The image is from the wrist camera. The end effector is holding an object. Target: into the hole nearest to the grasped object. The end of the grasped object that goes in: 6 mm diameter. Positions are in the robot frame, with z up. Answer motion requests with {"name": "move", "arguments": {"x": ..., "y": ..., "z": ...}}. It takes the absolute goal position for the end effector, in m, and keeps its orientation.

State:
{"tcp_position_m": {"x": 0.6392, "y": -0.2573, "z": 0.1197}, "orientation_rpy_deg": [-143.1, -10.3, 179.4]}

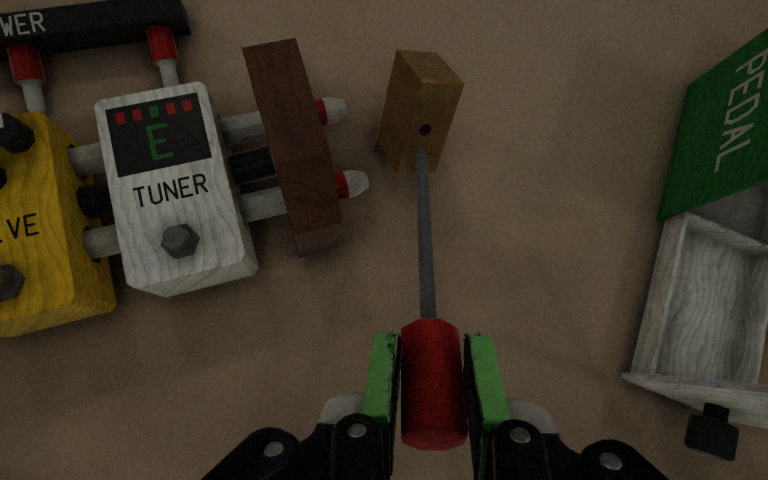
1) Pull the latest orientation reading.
[-143.1, -10.3, 179.4]
